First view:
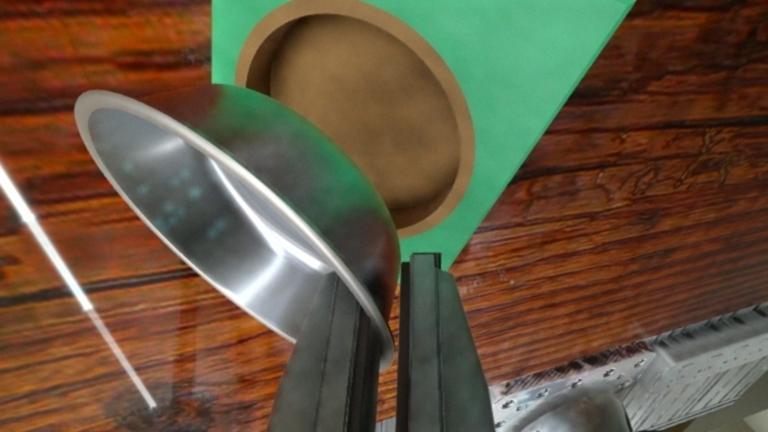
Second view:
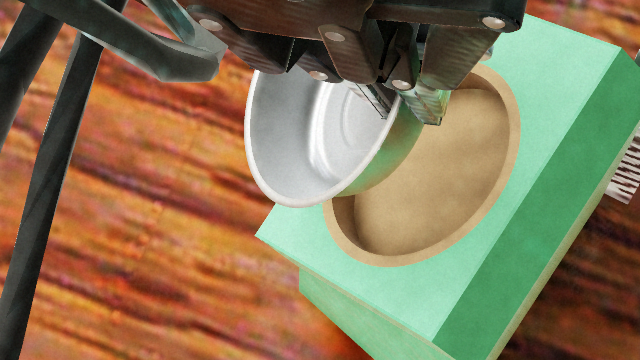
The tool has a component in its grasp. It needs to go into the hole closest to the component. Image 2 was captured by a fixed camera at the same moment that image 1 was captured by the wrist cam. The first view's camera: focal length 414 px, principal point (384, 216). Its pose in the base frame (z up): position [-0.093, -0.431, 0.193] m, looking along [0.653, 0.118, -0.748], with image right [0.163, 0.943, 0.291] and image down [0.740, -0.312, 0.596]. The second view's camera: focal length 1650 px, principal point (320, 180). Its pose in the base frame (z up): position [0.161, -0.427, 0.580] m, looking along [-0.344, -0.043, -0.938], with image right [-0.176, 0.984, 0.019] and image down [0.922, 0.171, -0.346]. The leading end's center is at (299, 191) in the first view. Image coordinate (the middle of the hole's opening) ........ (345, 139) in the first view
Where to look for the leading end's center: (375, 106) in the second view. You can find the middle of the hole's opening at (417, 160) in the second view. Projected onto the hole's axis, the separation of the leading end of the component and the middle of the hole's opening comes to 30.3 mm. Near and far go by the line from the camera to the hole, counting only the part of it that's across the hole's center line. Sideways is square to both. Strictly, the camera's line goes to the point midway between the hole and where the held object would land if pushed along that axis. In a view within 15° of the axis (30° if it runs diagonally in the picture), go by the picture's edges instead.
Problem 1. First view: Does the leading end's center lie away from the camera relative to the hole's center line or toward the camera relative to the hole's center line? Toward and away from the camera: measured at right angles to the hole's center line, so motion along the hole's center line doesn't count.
Toward

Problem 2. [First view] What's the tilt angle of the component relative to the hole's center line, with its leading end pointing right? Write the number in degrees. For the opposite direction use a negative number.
1

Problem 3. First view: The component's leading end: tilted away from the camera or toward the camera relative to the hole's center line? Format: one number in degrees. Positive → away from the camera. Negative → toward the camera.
-15
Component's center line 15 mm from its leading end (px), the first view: (254, 236)
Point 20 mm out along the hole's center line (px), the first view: (311, 176)
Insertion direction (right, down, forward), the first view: [0.37, -0.59, 0.71]
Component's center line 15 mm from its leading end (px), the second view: (338, 91)
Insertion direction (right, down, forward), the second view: [0.58, 0.46, 0.68]
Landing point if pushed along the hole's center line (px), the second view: (428, 152)
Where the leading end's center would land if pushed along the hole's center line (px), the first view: (354, 132)
